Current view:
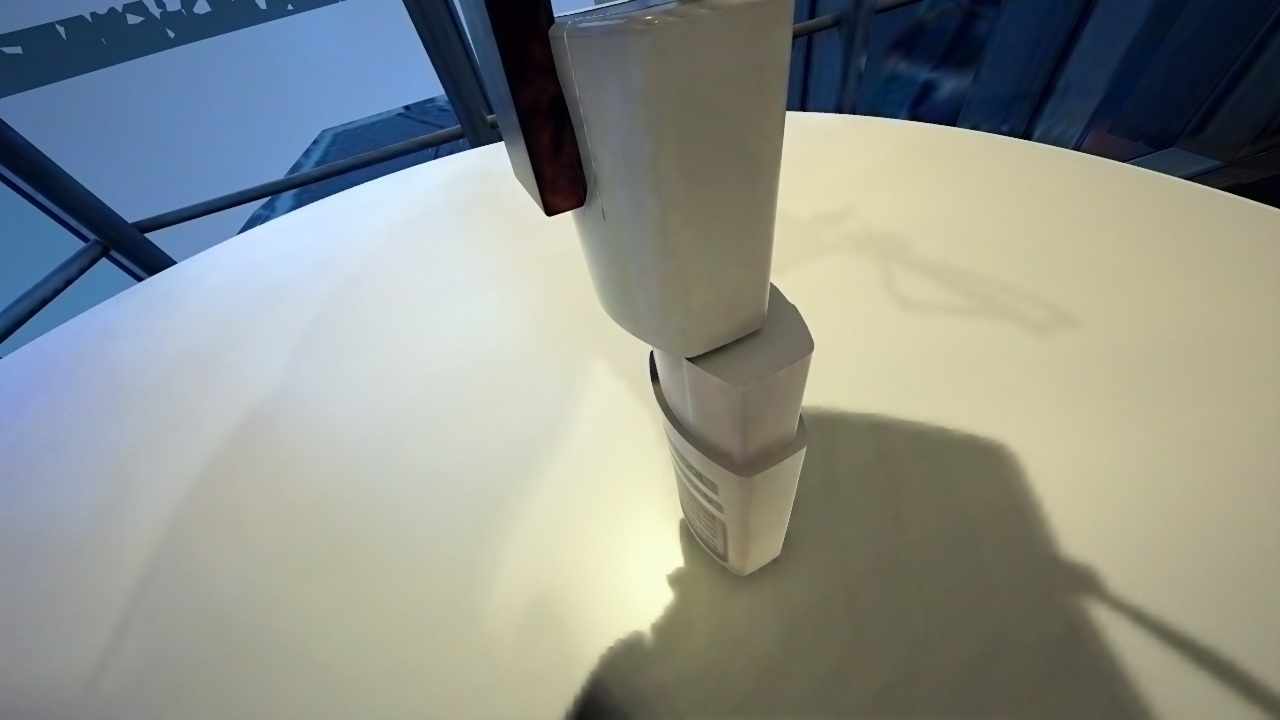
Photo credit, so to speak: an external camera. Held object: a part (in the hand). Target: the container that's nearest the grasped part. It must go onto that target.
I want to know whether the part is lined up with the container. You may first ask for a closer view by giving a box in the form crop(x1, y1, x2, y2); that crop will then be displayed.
crop(430, 0, 1100, 670)
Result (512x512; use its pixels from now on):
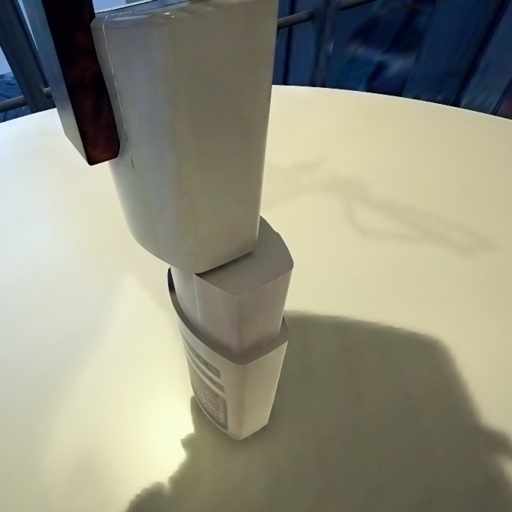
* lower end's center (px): (181, 216)
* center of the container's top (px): (218, 233)
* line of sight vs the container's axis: 50 degrees
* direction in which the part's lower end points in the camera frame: [0.15, 0.72, 0.68]
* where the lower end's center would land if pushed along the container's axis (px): (182, 221)
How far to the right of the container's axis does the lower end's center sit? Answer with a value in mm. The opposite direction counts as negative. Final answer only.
-9.0
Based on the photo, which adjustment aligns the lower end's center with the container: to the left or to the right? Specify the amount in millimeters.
9.0 mm right
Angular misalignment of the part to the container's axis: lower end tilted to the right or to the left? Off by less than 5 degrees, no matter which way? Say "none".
none
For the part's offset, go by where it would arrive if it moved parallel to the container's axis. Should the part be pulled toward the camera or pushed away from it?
pulled
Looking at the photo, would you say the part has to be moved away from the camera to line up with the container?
No
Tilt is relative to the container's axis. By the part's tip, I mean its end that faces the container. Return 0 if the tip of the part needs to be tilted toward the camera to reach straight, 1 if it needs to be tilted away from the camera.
1
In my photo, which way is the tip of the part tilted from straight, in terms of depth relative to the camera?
Toward the camera
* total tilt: 4 degrees
